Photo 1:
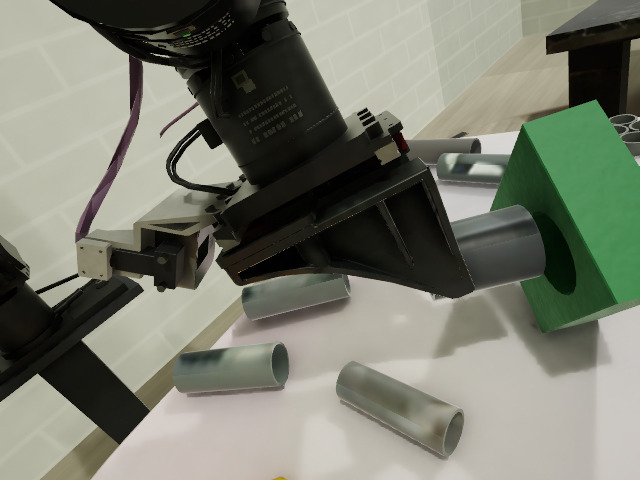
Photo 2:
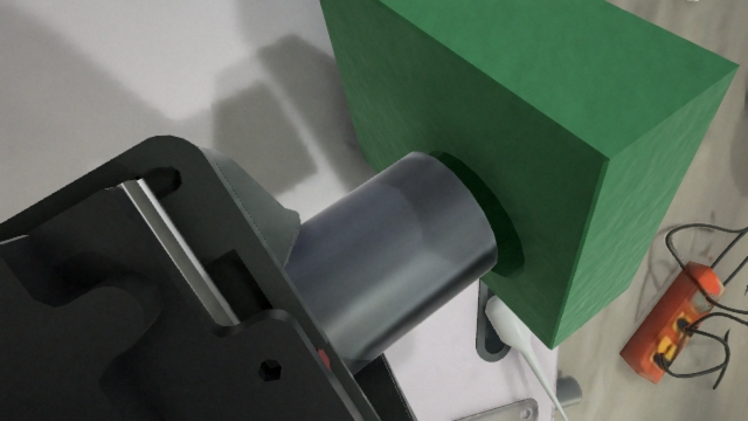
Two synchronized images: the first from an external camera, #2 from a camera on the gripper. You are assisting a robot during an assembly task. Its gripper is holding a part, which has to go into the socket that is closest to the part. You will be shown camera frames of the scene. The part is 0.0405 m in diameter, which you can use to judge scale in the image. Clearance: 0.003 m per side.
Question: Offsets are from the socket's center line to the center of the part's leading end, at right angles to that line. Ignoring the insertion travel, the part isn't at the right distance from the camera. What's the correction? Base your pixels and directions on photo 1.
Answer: Bring it closer to the camera.

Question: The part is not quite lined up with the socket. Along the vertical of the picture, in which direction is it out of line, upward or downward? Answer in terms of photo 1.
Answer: Upward

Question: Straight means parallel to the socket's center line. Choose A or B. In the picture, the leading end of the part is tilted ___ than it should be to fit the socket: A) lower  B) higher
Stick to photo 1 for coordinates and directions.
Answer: A

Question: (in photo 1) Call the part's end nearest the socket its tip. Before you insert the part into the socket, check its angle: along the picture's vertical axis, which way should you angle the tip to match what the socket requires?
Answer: Up

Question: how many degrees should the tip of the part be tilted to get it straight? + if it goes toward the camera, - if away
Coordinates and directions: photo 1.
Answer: +2°
